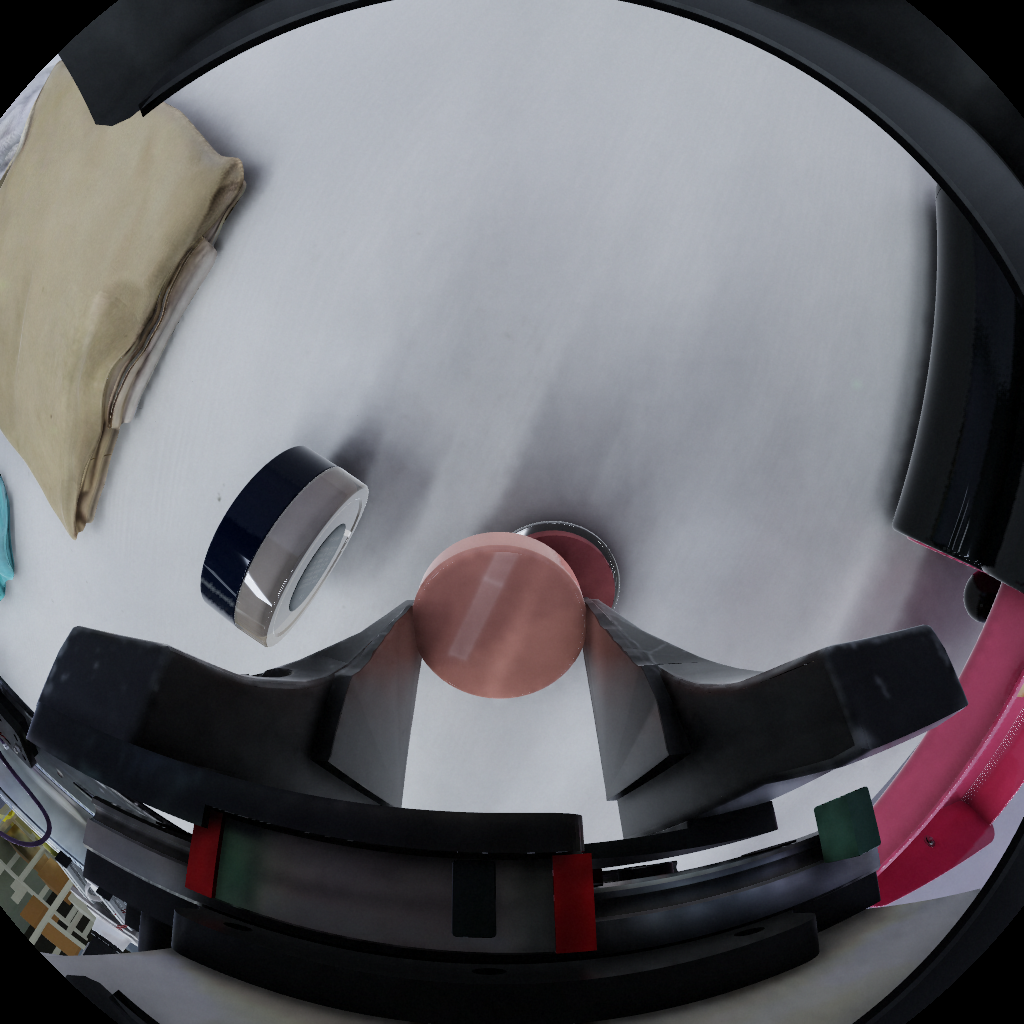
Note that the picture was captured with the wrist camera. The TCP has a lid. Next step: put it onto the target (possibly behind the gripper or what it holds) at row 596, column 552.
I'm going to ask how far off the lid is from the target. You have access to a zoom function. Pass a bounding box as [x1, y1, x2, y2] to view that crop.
[340, 400, 680, 740]
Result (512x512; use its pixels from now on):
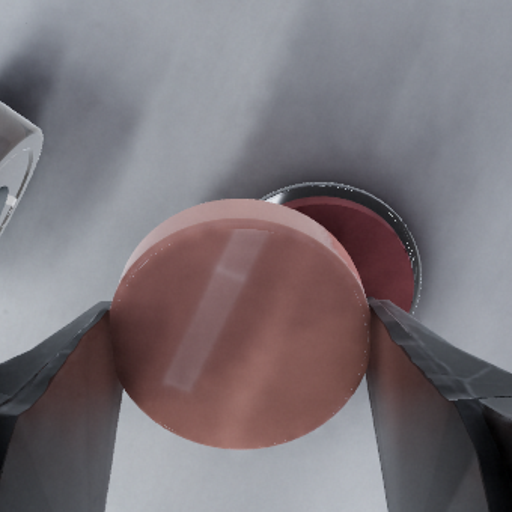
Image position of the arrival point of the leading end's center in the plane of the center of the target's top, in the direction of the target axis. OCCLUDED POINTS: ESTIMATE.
[241, 284]
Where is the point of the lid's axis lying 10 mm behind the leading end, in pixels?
[239, 339]
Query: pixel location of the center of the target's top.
[319, 295]
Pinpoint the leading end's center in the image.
[240, 317]
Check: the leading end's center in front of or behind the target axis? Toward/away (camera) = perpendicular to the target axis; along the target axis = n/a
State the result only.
In front
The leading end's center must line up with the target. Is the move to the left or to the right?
Right
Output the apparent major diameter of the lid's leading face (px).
248 px
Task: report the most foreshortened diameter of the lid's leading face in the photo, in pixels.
219 px
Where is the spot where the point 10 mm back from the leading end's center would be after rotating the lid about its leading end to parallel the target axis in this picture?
[239, 339]
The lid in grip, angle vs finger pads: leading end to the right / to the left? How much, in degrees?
0 degrees
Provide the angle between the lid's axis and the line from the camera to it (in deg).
27 degrees
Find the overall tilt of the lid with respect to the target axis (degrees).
1 degree
